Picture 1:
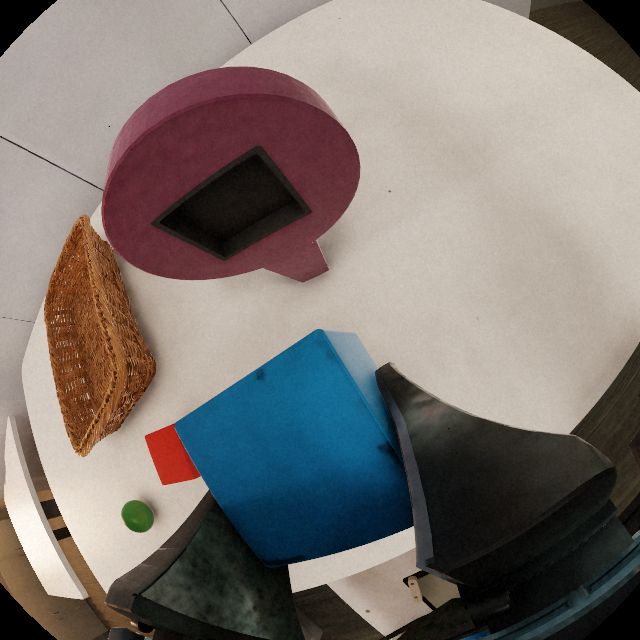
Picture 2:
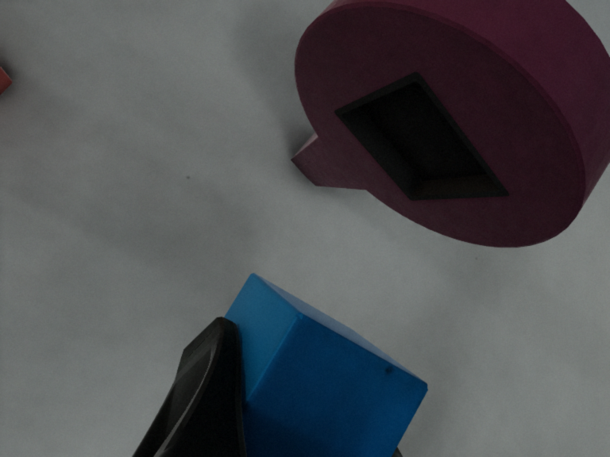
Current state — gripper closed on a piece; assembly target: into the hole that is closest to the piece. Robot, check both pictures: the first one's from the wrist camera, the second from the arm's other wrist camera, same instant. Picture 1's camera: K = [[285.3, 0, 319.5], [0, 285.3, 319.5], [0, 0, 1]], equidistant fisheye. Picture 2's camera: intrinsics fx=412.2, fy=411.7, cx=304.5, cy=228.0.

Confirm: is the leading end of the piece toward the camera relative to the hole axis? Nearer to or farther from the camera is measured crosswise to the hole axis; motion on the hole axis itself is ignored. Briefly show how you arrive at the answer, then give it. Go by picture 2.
Picture 2: leading end at (332, 323), hole at (413, 149)
Picture 1: leading end at (274, 373), hole at (236, 214)
Let g be the gap along the axis, d the offset away from picture 2's camera, and s the offset to the right in picture 2
s ≈ 15.1 mm
In picture 2 it looks 58.6 mm out along the axis: 0.85 g + 0.52 d - 0.03 s = 58.6
In picture 1 it looks -2.6 mm across the axis (right is positive): 0.8 d + 0.6 s = -2.6
Solving: g = 78.4 mm, d = -14.6 mm
Answer: Yes

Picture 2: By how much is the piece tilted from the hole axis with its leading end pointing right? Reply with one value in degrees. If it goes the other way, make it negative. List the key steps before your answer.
Leading end at (332, 323)
30 mm back along its center line: (284, 404)
If it were straight, that would be at (274, 401)
The difference has a component of 11.6 px right
At about 3.24 px/mm, that's 11.6 / 3.24 = 3.6 mm
Its back end leans asin(3.6 / 30) = 7° that way, so its leading end points left
Answer: -7

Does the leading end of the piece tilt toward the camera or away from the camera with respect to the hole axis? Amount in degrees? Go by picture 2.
Toward, 10°

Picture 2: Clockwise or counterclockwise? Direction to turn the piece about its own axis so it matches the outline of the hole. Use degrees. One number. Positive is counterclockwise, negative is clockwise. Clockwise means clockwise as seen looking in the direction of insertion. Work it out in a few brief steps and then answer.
Across its leading end, its midline runs from (271, 287) to (386, 353)
Matched to the hole, that would run from (270, 287) to (387, 354)
So it's rolled about 1° clockwise
Answer: +1
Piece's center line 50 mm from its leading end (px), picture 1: (357, 504)
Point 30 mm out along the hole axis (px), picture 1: (250, 267)
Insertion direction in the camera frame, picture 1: [-0.33, -0.91, 0.24]
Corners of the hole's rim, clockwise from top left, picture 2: (340, 114), (416, 80), (500, 190), (410, 196)
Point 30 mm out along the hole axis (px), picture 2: (371, 202)
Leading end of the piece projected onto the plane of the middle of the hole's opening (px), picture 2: (458, 154)
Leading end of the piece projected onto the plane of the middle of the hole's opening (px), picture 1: (223, 187)

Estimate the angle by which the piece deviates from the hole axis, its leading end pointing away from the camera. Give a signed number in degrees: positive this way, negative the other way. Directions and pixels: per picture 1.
0
